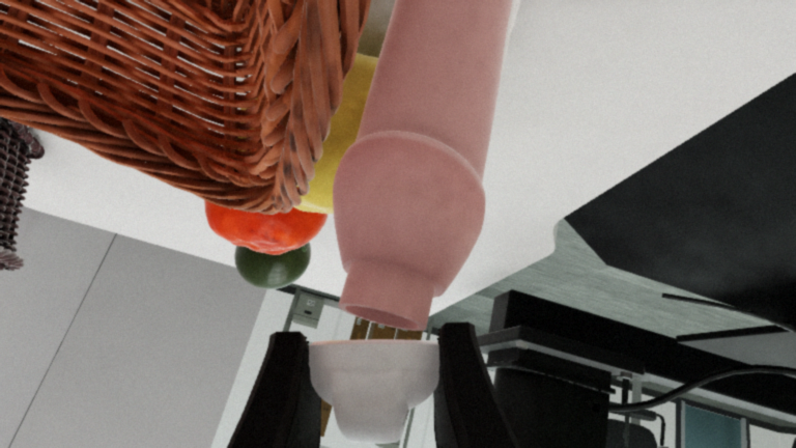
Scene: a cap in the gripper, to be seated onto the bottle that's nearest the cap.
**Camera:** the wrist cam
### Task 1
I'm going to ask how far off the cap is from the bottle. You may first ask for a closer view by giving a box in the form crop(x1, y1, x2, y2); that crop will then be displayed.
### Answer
crop(250, 240, 450, 440)
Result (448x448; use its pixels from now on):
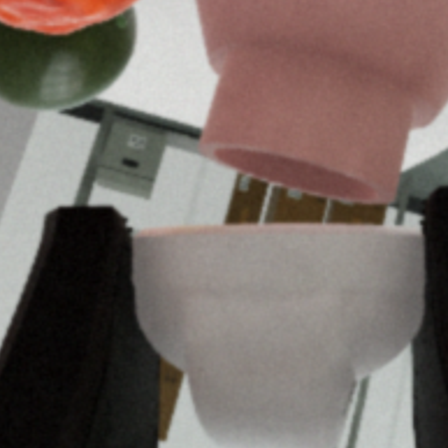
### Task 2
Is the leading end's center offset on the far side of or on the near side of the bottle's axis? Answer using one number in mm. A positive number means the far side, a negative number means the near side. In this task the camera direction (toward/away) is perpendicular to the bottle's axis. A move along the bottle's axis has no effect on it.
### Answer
4.1
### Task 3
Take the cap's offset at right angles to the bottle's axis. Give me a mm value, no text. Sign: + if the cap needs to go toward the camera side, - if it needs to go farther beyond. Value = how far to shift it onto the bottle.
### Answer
4.1
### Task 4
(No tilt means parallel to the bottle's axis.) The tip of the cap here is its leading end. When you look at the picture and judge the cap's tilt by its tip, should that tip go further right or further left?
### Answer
The tip should go further right.
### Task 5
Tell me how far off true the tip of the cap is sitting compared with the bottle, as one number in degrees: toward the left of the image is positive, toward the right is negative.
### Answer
14°
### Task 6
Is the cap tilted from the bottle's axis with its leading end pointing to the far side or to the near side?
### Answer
near side
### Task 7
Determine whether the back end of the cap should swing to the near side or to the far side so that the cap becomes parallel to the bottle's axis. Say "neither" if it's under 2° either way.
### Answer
near side
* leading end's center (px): (282, 229)
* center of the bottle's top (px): (296, 175)
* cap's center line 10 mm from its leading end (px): (281, 341)
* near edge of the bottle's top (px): (300, 157)
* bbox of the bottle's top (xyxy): [197, 143, 394, 204]
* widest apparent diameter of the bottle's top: 205 px
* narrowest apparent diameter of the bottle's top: 34 px
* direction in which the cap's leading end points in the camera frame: [-0.01, -0.96, 0.29]
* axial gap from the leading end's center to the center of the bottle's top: 4.7 mm
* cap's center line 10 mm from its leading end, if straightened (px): (254, 337)
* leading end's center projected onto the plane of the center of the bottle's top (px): (294, 182)
